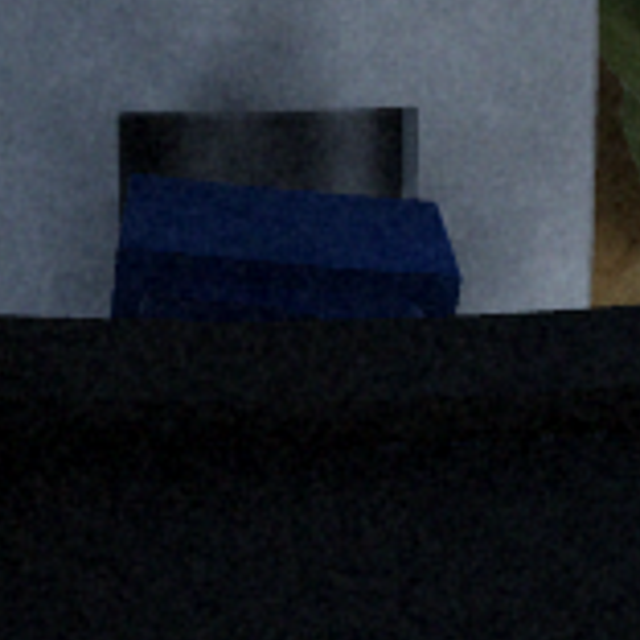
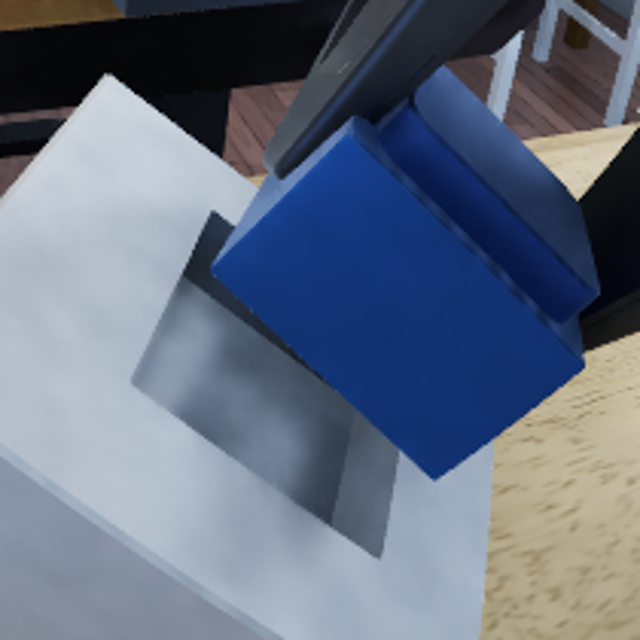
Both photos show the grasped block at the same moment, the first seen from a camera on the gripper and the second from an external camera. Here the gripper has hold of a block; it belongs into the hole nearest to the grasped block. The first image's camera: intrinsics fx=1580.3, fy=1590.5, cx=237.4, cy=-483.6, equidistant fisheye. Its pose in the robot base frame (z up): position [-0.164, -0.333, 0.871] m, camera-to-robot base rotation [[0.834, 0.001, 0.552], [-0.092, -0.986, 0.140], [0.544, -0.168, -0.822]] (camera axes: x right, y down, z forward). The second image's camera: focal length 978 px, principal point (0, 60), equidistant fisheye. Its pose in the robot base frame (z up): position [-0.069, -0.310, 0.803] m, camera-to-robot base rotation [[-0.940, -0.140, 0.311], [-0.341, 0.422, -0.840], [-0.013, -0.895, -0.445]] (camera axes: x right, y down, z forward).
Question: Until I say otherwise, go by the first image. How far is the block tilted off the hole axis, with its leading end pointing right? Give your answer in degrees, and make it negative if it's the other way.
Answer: +4
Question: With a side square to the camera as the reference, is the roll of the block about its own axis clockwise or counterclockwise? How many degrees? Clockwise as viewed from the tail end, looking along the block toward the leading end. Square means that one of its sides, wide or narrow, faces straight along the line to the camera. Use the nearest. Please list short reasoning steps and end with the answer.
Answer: Across its leading end, its midline runs from (116, 307) to (417, 334)
Square to the camera, that would run from (115, 327) to (418, 314)
So it's rolled about 9° clockwise
Answer: clockwise, 9 deg
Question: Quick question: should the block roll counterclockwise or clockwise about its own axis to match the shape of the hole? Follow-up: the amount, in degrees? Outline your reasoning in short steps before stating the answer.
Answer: Across its leading end, its midline runs from (116, 307) to (417, 334)
Matched to the hole, that would run from (115, 322) to (418, 320)
So it's rolled about 7° clockwise
Answer: counterclockwise, 7 deg
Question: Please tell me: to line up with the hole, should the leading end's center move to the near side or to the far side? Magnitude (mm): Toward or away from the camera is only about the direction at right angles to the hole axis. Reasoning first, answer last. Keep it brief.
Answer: The first image: leading end at (267, 323), hole at (268, 253)
The second image: leading end at (348, 307), hole at (292, 372)
Let g be the gap along the axis, d the offset away from the first image's camera, and s the offset to the right in the first image
s ≈ -1.8 mm
In the first image it looks 7.4 mm out along the axis: 0.32 g + 0.95 d + 0.01 s = 7.4
In the second image it looks 9.3 mm out along the axis: 0.82 g + 0.48 d - 0.32 s = 9.3
Solving: g = 7.6 mm, d = 5.3 mm
Answer: near side, 5.3 mm
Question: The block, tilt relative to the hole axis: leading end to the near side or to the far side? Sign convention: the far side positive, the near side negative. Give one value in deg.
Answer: -5
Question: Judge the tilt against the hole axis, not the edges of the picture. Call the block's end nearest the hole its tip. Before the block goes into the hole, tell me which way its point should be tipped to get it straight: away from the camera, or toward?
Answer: Away
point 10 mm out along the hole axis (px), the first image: (275, 282)
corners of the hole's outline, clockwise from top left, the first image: (115, 112), (418, 106), (414, 381), (120, 390)
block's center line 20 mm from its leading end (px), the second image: (481, 186)
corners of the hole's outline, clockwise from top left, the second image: (212, 208), (411, 362), (381, 561), (128, 382)
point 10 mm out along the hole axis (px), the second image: (352, 320)
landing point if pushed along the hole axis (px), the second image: (305, 345)
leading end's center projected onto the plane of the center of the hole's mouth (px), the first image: (262, 300)
